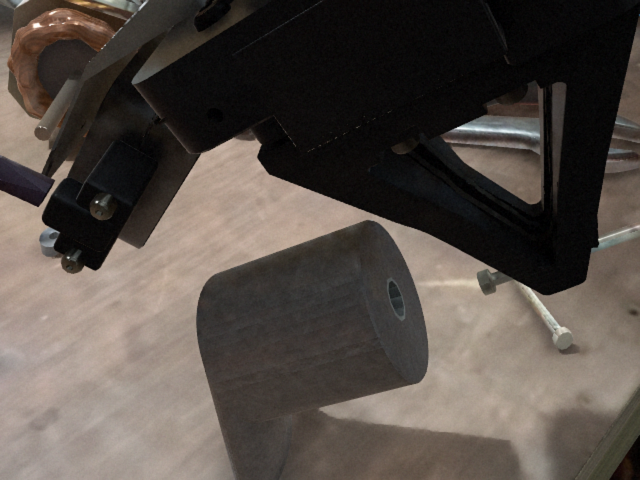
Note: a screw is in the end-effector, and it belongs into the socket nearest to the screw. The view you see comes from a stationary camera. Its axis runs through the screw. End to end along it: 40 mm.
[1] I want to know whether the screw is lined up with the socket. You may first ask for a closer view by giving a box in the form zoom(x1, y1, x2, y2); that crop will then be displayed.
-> zoom(340, 180, 520, 360)
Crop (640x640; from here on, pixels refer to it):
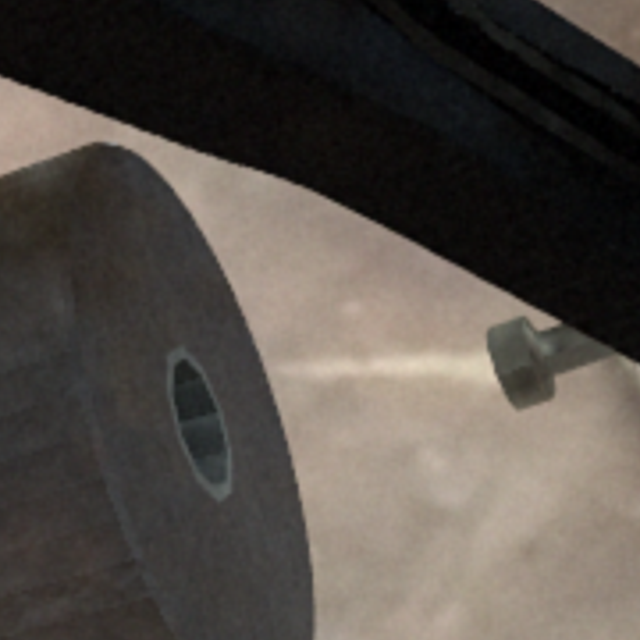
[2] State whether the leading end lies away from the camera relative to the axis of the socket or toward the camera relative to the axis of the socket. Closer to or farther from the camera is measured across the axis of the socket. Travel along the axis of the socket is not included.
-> away
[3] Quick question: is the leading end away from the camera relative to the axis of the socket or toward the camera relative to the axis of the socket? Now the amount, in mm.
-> away, 6.0 mm
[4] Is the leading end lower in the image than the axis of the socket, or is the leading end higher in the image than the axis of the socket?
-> lower
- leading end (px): [501, 369]
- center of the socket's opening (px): [200, 423]
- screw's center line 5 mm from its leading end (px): [567, 346]
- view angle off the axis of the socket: 73°
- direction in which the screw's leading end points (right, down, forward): [-0.86, 0.35, 0.37]
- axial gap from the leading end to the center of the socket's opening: 21.0 mm
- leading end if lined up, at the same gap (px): [475, 339]
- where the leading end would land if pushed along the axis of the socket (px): [233, 449]
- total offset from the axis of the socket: 6.5 mm
